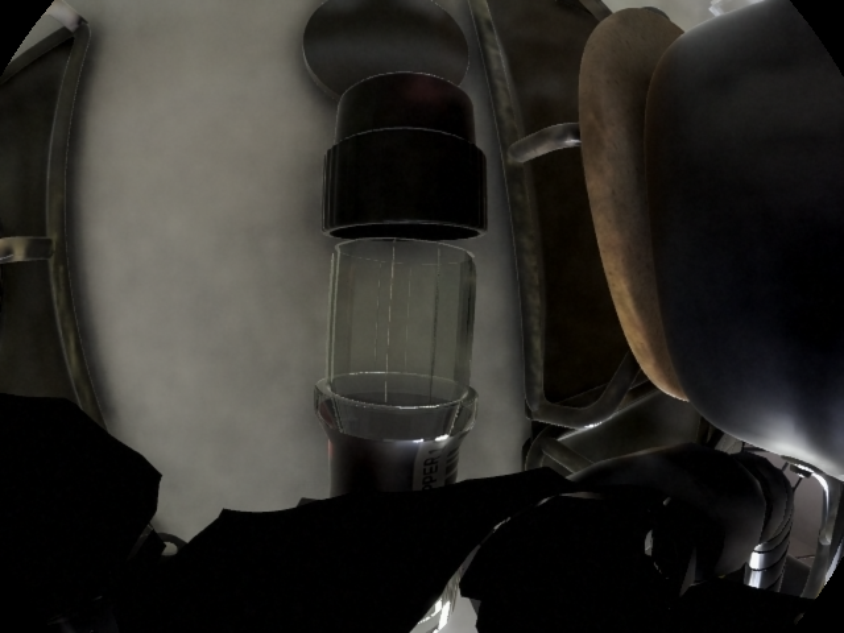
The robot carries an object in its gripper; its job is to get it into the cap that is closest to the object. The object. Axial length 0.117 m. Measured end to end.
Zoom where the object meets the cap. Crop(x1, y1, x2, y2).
crop(190, 50, 610, 470)
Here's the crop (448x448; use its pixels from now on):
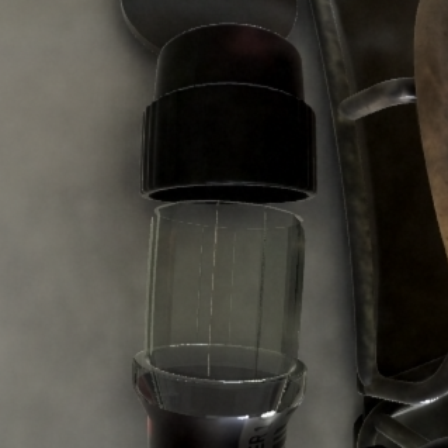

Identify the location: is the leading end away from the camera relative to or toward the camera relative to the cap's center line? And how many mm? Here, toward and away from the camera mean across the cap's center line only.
Unclear from this view: somewhere between 6 mm toward and 8 mm away. A closer look or another angle would help.

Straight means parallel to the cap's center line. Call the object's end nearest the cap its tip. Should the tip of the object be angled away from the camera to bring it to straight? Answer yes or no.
no

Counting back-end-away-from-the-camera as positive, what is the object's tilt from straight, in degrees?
-7 degrees

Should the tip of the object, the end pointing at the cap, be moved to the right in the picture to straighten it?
No

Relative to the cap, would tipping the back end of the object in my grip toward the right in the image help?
Yes
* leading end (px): (228, 216)
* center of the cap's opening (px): (228, 196)
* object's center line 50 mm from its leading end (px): (217, 415)
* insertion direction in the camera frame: [0.00, -0.99, -0.13]
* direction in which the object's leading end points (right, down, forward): [0.06, -1.00, -0.01]
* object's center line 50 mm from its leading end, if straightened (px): (229, 407)
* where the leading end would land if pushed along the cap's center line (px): (228, 196)
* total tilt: 7°
